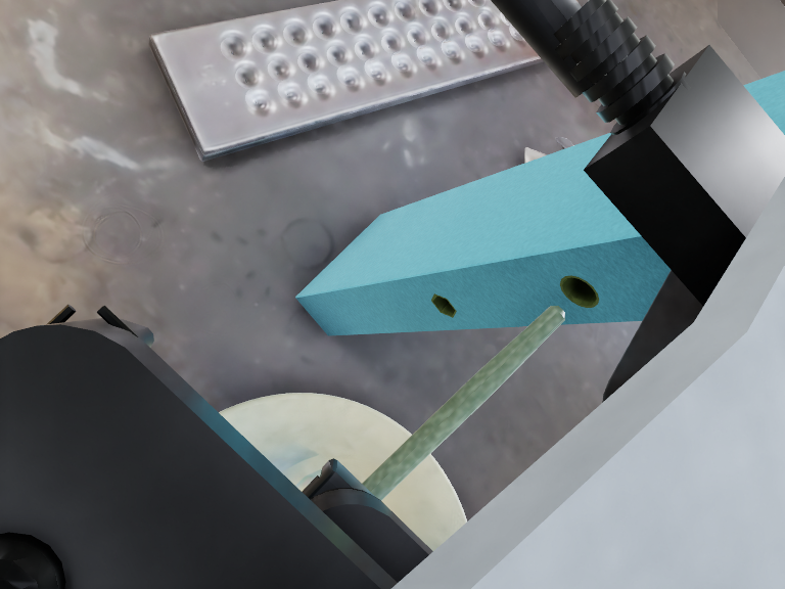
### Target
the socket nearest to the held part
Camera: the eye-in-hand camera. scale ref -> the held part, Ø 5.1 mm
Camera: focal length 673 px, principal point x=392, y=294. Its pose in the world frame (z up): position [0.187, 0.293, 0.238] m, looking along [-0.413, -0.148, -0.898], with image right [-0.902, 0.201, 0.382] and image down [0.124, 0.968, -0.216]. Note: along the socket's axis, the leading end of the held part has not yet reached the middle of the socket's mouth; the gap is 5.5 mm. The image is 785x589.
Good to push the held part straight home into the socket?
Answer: Not yet. Swing the held part's tail end 8° to the right and 25° toward the viewer, pivoting on its leading end. Then push it straight in.
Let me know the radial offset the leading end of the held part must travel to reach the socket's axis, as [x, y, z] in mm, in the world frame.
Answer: [-0.2, 0.4, 0.8]
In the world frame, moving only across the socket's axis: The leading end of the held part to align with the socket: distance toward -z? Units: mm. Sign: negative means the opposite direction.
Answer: -0.8
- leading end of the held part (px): x=561, y=309
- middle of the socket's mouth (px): x=579, y=291
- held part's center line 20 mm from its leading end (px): x=488, y=379
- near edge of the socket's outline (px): x=586, y=282
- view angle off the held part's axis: 82°
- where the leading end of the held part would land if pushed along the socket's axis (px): x=575, y=291
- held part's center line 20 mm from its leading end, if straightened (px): x=506, y=381
